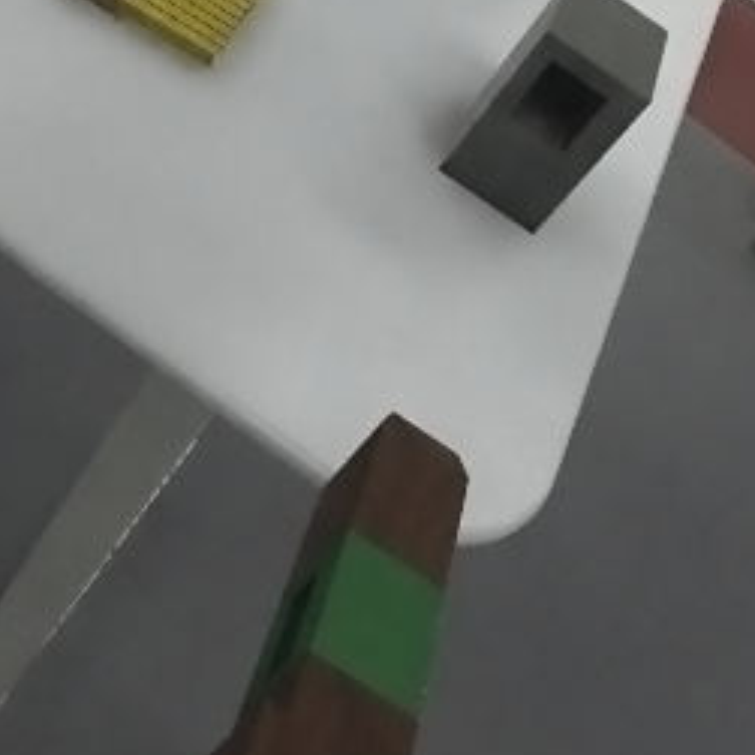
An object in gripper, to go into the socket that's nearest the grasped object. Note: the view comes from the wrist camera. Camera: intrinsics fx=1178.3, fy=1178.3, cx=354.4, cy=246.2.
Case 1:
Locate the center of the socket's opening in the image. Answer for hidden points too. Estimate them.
(557, 107)

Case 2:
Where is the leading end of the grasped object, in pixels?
(401, 459)

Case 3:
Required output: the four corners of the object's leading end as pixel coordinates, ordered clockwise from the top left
(393, 407), (463, 454), (408, 510), (341, 465)

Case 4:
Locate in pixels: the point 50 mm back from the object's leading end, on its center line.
(327, 715)

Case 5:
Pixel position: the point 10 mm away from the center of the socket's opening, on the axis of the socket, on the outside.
(550, 126)

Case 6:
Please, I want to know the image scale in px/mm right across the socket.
4.1

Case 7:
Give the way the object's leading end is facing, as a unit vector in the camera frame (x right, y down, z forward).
[0.21, -0.47, 0.86]

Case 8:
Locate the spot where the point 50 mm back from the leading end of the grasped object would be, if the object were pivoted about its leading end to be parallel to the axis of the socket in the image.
(290, 732)

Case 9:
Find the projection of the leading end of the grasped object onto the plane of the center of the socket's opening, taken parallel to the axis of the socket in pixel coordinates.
(546, 101)

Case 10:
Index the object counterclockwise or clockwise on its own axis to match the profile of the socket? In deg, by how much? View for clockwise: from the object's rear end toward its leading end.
Counterclockwise, 2 degrees

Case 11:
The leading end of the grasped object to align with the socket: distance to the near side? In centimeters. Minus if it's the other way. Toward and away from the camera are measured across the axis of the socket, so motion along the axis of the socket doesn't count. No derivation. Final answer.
-0.04

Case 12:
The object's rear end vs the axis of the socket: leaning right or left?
Right

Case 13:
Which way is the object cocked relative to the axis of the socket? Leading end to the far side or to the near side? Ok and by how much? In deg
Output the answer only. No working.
Far side, 7 degrees

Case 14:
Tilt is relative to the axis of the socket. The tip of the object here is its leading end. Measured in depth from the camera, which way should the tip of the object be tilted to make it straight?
Toward the camera

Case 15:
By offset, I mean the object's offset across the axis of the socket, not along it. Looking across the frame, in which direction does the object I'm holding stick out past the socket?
To the left.

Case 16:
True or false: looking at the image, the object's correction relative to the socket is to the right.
True
